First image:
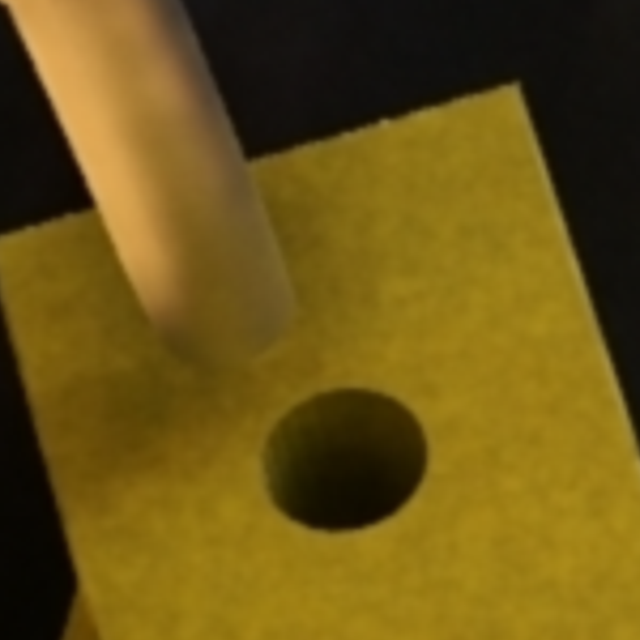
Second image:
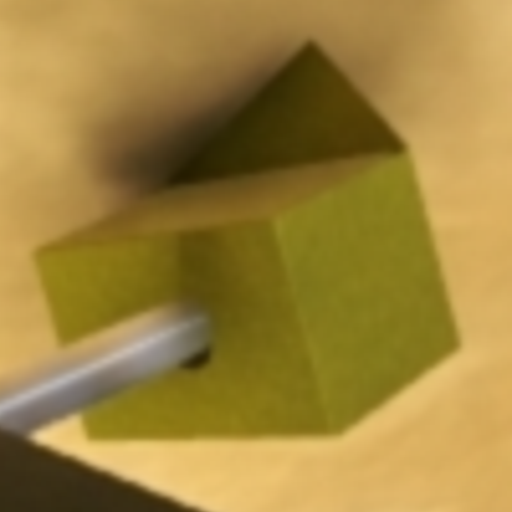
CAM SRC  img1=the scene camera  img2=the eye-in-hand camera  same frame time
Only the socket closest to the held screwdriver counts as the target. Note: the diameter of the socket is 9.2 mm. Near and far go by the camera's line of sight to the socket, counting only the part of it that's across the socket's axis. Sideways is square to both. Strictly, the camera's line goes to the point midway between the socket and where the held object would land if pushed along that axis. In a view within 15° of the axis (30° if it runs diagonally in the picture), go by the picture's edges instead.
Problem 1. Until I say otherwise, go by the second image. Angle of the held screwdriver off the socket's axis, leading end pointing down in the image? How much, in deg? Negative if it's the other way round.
3.4
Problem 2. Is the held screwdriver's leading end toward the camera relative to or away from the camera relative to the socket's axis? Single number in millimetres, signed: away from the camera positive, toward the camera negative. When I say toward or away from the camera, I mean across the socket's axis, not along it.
-8.1
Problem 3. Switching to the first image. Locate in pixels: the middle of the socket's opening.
(344, 459)
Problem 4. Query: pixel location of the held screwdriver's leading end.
(224, 309)
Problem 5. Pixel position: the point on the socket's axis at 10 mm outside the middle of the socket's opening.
(318, 366)
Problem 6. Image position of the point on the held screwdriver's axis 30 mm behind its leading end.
(102, 20)
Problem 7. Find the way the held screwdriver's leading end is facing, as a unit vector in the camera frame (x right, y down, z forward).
[0.22, 0.52, 0.83]
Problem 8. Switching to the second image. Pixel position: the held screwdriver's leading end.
(189, 325)
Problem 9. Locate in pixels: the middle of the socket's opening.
(185, 339)
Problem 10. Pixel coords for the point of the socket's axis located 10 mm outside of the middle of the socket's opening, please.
(142, 363)
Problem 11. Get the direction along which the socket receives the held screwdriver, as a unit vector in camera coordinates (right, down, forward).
[0.67, -0.28, 0.69]
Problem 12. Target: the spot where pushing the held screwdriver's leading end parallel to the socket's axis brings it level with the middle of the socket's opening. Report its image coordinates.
(217, 309)
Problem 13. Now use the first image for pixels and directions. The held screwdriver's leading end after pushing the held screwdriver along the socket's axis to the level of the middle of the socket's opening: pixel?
(242, 373)
